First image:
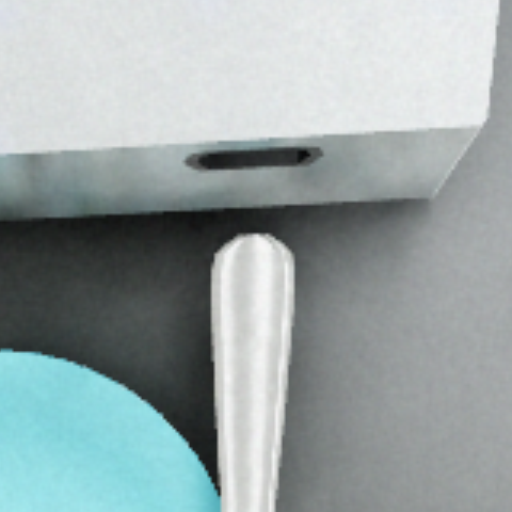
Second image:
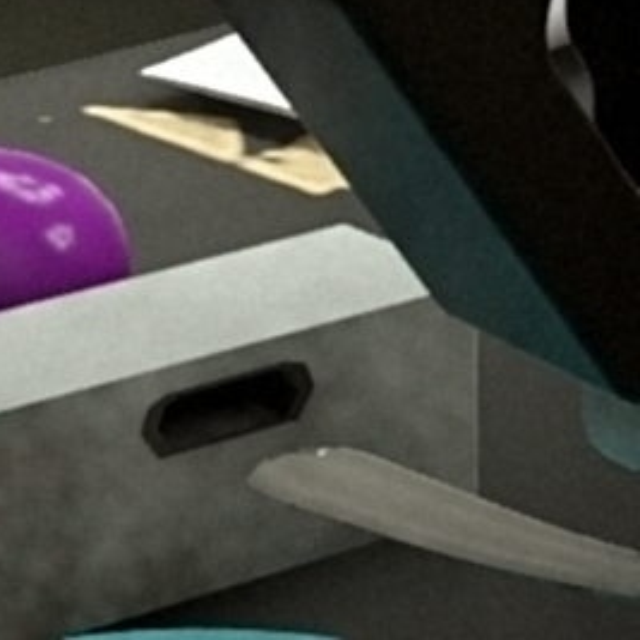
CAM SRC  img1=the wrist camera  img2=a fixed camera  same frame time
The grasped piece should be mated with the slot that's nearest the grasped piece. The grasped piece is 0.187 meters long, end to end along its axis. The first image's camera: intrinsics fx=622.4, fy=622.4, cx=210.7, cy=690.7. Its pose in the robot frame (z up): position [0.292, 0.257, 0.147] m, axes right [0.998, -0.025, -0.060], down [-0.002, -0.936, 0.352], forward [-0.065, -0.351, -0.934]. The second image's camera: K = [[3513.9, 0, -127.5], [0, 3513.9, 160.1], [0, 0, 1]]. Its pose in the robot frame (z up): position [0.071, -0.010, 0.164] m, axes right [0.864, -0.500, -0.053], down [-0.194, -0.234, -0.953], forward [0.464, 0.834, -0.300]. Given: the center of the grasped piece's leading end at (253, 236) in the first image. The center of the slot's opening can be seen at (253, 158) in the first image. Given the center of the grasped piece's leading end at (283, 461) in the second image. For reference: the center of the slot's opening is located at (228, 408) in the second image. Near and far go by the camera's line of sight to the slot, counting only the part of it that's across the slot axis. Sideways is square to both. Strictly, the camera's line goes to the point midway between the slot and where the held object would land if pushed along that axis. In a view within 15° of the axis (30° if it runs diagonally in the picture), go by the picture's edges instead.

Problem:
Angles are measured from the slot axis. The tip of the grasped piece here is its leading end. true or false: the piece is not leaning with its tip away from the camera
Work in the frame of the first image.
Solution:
false

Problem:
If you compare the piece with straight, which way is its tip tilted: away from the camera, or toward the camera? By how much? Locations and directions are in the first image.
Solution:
Away from the camera, 5 degrees

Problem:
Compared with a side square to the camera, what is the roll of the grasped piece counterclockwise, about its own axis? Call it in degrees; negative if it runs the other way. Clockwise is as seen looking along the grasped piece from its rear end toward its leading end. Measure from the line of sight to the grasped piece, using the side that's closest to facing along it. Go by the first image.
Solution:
0

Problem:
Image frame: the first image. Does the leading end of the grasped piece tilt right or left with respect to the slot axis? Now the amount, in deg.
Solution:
1° right

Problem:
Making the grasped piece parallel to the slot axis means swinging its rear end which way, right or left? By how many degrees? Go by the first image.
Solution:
1° right

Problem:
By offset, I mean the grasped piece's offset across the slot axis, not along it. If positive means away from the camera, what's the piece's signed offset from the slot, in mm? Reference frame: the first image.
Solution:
+3.3 mm
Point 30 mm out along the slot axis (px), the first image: (253, 349)
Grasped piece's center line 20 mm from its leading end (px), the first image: (251, 354)
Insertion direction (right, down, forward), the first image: [-0.02, -0.94, -0.35]
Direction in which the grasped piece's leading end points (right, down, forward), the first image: [0.00, -0.96, -0.27]
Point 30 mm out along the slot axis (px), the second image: (387, 488)
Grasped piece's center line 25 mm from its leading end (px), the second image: (415, 513)
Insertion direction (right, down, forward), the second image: [-0.50, -0.23, 0.83]
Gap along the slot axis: 10.6 mm
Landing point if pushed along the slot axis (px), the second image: (229, 434)
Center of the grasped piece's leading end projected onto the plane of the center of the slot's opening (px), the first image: (253, 166)
